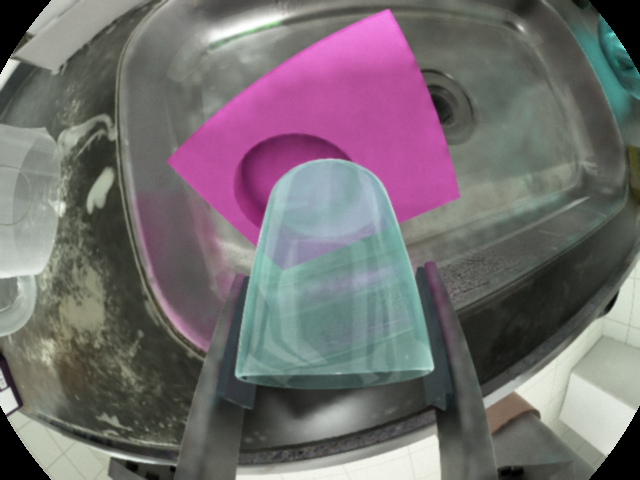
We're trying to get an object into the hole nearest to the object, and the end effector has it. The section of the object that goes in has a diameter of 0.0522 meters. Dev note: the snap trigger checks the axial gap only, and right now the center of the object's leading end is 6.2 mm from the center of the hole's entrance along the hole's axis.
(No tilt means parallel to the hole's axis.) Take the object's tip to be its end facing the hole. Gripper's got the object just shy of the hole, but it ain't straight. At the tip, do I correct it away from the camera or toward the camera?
Away

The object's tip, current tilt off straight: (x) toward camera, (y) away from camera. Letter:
x

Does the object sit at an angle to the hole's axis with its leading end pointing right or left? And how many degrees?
1° left

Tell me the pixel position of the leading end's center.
(328, 204)

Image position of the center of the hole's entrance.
(296, 194)

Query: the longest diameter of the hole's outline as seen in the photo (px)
128

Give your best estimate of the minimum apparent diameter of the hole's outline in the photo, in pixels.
105

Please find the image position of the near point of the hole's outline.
(296, 133)

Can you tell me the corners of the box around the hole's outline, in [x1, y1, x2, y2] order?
[233, 133, 360, 239]

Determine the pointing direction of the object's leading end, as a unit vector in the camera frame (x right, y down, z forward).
[-0.01, -0.79, 0.61]

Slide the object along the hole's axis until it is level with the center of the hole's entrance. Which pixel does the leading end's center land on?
(328, 196)

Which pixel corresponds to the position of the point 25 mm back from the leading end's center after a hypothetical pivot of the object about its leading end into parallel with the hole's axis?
(330, 247)
